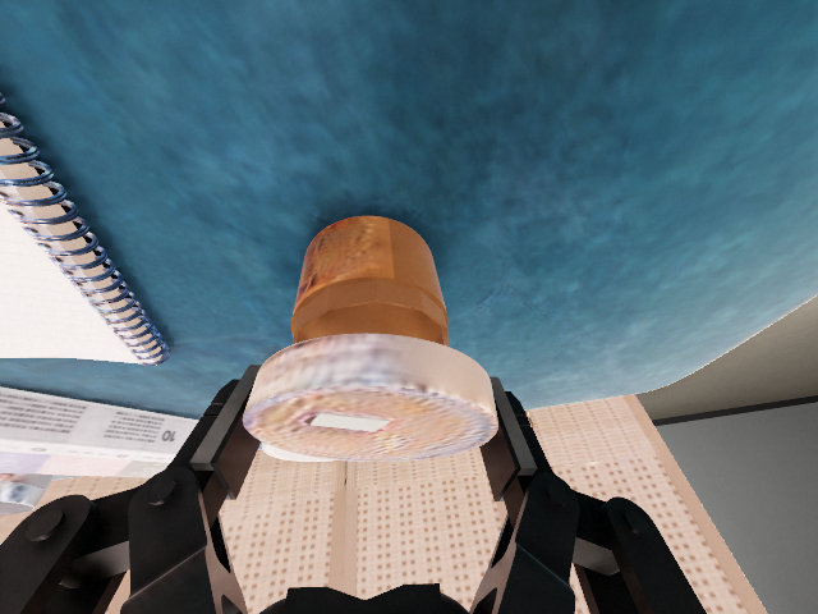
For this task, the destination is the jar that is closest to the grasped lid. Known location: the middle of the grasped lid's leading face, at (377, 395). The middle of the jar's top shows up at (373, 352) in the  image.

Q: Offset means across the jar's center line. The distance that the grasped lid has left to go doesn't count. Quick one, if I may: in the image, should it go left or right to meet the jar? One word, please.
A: left
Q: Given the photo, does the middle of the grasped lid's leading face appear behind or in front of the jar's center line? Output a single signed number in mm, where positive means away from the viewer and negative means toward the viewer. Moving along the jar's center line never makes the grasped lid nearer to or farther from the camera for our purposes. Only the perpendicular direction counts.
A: -16.1
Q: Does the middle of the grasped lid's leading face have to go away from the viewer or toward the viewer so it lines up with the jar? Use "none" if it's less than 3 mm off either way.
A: Away
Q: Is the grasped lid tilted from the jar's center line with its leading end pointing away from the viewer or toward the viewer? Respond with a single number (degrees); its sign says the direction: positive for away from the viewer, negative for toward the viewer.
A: -1.0
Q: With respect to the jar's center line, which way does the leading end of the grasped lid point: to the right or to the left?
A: Right
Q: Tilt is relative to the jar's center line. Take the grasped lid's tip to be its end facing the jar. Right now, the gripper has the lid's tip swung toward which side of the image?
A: Right
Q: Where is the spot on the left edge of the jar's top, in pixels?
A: (291, 357)
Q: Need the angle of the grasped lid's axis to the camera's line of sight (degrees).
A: 67.8°
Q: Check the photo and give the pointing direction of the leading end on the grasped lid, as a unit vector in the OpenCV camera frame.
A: [-0.01, -0.76, 0.65]
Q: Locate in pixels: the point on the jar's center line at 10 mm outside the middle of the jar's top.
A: (374, 371)
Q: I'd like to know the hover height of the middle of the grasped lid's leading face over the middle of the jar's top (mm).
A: 28.8 mm
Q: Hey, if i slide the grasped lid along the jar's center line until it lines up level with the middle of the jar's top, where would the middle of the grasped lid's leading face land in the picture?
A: (375, 333)
